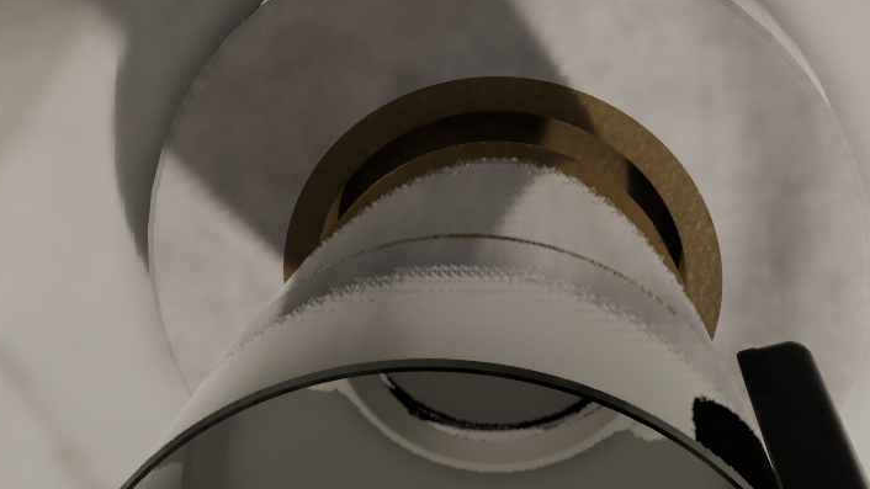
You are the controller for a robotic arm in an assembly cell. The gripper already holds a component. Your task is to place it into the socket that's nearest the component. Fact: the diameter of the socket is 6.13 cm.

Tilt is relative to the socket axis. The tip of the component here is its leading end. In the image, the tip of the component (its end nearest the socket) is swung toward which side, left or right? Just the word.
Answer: left

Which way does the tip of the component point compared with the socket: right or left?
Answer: Left

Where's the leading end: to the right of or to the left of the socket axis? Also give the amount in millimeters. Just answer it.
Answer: 0 mm

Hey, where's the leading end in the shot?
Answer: (495, 300)

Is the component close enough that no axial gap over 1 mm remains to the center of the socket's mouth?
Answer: no

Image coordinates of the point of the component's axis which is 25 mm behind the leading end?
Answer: (487, 371)

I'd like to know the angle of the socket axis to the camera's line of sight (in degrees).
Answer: 26

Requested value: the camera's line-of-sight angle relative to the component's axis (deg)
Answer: 23

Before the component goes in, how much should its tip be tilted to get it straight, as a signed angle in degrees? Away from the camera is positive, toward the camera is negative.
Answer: -4°

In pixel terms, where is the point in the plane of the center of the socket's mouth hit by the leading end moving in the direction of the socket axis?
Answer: (503, 260)

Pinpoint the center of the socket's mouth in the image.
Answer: (497, 285)

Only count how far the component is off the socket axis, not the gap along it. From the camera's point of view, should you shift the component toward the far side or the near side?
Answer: The far side

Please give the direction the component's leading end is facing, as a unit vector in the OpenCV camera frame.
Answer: [0.10, -0.27, 0.96]

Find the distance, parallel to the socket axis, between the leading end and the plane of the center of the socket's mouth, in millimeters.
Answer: 15 mm

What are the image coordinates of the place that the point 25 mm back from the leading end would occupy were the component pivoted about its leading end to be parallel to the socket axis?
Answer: (480, 383)

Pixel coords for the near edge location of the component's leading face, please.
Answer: (523, 151)
